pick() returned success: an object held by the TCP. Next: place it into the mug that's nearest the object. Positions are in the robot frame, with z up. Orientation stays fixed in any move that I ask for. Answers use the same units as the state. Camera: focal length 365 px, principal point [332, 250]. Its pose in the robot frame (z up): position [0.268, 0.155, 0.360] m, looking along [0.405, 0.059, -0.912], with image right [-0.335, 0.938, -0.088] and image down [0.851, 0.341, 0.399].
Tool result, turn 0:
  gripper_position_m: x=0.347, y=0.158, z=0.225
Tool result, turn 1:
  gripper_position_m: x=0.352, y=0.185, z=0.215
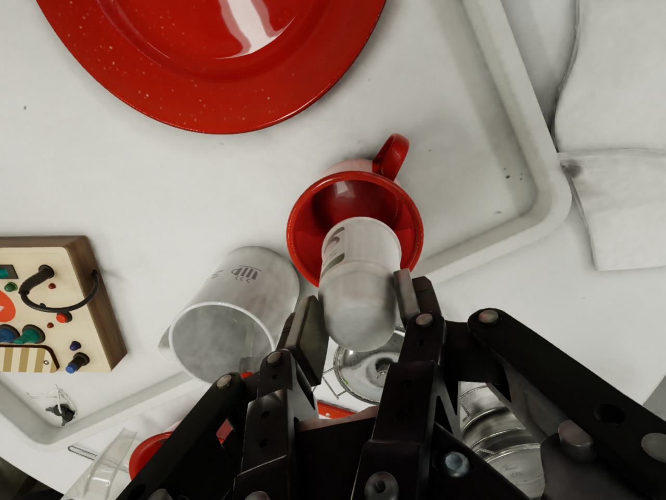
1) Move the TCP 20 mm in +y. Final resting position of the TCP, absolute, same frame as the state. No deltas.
x=0.352, y=0.205, z=0.215
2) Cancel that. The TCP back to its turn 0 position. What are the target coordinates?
x=0.347, y=0.158, z=0.225
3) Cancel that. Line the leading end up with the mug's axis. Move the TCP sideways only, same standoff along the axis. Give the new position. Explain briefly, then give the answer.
Now at x=0.352, y=0.185, z=0.215
Move by x=0.007, y=-0.003, z=0.000
x: 0.352 + 0.007 = 0.359
y: 0.185 - 0.003 = 0.182
z: 0.215 + 0.000 = 0.215
Final answer: x=0.359, y=0.182, z=0.215
